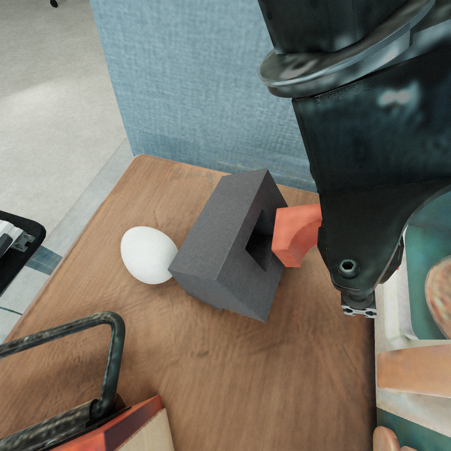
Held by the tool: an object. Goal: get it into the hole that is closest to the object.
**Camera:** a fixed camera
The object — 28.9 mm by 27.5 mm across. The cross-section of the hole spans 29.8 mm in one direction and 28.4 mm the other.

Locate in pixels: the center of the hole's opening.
[264, 241]
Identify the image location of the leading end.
[281, 238]
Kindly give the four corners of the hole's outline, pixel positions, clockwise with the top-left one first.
[262, 208], [279, 234], [265, 272], [244, 248]
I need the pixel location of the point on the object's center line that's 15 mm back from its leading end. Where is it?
[304, 237]
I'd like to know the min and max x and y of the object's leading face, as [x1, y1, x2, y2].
[270, 207, 289, 267]
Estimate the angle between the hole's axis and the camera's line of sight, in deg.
58°
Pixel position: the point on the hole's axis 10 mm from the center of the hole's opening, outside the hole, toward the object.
[278, 242]
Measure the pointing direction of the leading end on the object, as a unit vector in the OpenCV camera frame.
[-0.84, 0.07, 0.54]
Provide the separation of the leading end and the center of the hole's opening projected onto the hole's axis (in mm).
7 mm
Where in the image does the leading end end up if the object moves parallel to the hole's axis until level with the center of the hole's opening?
[271, 237]
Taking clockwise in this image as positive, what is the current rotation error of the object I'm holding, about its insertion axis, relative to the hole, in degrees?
-8°
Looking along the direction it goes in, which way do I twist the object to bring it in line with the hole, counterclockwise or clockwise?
Twist it 8° clockwise.
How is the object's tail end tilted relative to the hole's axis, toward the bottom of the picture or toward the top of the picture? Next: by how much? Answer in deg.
up, 5°
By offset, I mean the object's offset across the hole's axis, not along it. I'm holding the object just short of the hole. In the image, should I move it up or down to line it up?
down
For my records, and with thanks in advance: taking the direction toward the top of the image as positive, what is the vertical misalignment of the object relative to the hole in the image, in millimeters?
+2 mm
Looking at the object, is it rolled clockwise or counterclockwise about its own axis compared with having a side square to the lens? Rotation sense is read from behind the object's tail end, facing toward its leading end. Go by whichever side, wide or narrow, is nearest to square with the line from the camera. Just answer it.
clockwise
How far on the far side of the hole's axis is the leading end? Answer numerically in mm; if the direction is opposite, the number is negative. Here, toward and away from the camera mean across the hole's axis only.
+9
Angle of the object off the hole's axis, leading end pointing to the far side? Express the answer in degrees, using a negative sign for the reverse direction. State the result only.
-8
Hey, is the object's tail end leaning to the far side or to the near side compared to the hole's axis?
far side
